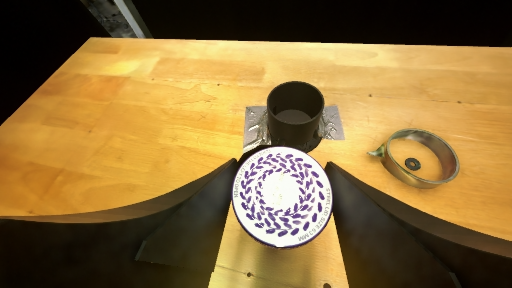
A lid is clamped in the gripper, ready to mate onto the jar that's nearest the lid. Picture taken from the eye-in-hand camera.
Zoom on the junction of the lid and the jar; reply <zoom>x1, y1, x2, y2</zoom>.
<zoom>180, 58, 410, 288</zoom>
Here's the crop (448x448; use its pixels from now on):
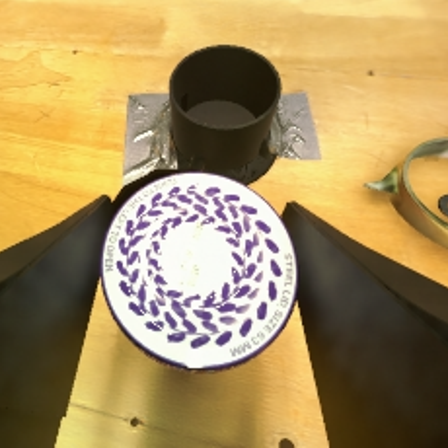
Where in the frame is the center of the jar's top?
(174, 235)
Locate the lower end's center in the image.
(195, 263)
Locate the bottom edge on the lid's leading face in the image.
(202, 373)
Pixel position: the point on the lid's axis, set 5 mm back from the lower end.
(195, 259)
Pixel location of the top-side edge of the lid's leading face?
(190, 180)
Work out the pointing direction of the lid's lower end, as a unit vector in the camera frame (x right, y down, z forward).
[0.10, 0.50, 0.86]
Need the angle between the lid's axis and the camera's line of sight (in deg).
14
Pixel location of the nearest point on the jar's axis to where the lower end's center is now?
(173, 231)
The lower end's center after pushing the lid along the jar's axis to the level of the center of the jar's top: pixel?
(195, 267)
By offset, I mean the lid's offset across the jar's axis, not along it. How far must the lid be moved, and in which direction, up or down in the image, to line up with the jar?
12.1 mm up
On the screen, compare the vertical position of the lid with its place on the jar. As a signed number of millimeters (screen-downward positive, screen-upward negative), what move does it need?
-12.1 mm
